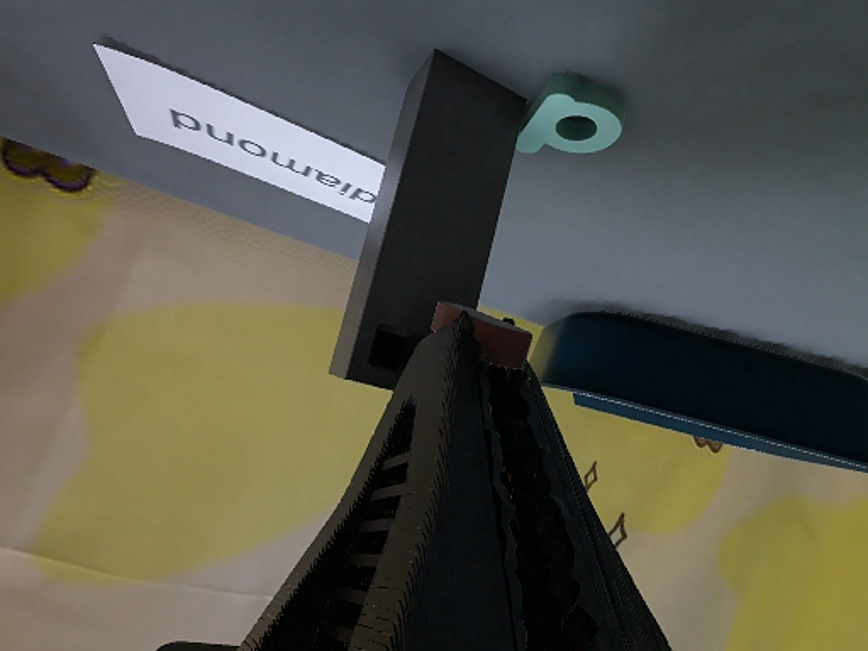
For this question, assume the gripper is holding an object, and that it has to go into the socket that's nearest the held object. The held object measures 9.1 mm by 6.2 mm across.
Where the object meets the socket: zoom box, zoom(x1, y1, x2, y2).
zoom(260, 150, 540, 430)
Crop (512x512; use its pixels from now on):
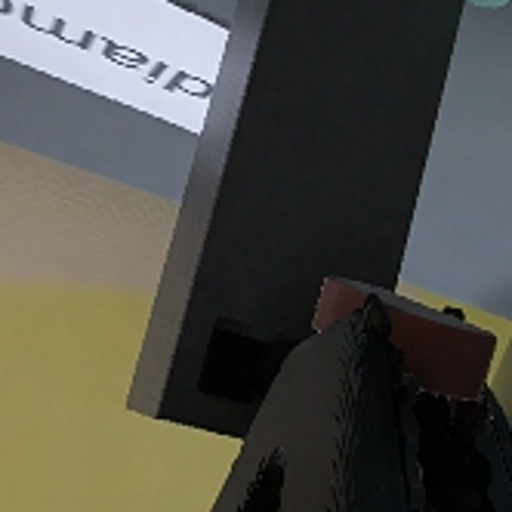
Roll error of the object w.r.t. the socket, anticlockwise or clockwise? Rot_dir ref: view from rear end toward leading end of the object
Anticlockwise
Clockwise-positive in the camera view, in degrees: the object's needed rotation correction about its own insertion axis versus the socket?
4°
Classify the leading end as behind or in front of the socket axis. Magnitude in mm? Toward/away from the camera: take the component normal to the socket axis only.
Behind, 4.1 mm
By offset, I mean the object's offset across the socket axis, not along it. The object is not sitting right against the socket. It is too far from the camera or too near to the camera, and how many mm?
Too far from the camera, by 4.1 mm.
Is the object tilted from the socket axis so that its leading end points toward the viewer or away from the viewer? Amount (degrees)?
Away, 4 degrees
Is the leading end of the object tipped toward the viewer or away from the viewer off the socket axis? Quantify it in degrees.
Away, 4 degrees
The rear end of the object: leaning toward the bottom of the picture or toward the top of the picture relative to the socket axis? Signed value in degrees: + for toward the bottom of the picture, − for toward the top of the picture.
13
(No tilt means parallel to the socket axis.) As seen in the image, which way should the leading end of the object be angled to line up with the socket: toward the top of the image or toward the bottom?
bottom
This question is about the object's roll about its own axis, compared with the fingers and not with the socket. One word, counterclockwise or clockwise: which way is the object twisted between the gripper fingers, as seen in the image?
counterclockwise
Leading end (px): (343, 305)
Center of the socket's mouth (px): (252, 365)
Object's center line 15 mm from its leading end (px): (396, 331)
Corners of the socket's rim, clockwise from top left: (216, 314), (305, 340), (287, 414), (196, 391)
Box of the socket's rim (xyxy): [196, 314, 305, 414]
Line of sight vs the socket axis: 19 degrees
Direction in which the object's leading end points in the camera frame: [-0.33, -0.20, 0.92]
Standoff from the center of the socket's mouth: 20.9 mm
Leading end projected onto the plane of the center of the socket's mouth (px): (279, 311)
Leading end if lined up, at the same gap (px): (312, 369)
